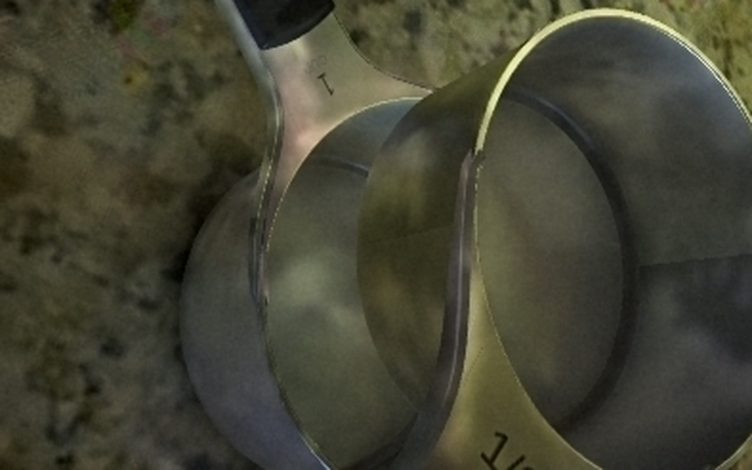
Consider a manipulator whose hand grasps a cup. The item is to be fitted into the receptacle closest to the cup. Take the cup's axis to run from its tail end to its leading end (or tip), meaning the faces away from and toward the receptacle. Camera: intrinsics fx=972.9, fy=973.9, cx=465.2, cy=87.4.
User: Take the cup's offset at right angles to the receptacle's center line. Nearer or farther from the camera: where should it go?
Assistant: farther
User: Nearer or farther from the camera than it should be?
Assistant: nearer
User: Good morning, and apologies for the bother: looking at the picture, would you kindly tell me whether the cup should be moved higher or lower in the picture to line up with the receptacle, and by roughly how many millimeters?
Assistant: Lower, by 4.1 mm
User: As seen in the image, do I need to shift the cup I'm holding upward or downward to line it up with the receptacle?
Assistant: downward
